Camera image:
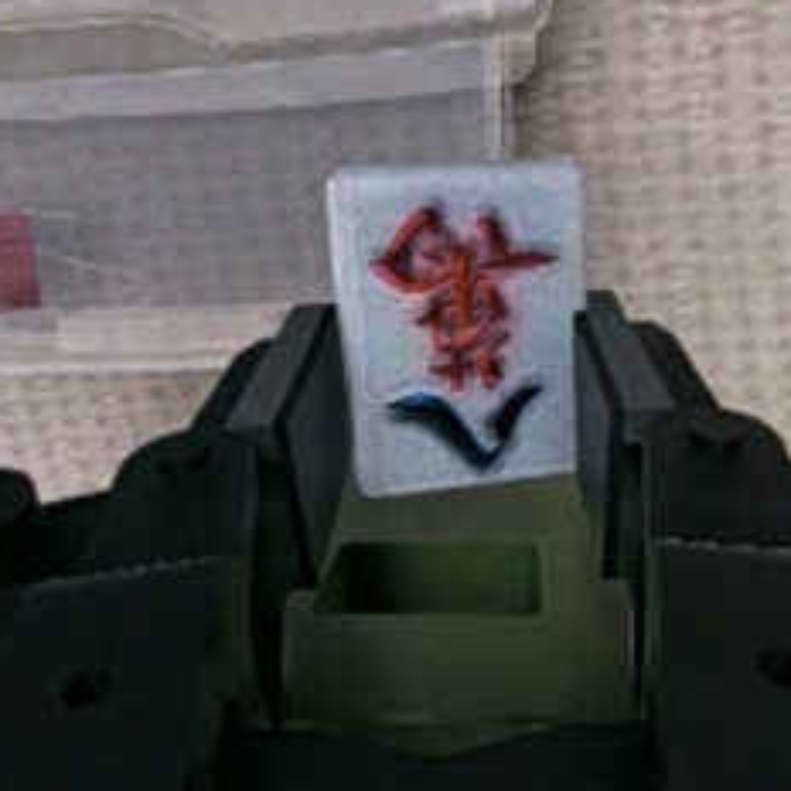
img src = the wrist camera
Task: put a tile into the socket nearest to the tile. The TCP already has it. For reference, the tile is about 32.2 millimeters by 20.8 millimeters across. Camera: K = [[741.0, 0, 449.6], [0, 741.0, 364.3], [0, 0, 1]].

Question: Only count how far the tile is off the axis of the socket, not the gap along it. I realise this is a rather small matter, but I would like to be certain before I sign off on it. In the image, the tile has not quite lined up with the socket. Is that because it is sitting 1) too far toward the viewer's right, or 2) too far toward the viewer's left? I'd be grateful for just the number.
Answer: 1
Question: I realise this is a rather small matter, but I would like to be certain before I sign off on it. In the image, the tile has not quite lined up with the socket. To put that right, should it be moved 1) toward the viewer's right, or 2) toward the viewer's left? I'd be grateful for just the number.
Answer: 2
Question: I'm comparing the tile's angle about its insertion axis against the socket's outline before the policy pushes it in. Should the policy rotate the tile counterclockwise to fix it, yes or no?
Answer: No.
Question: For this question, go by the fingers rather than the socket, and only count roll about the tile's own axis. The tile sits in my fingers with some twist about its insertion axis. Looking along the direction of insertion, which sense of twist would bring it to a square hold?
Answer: Clockwise
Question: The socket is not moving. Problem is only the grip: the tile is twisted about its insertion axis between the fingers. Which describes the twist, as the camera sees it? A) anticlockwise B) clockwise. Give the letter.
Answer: A
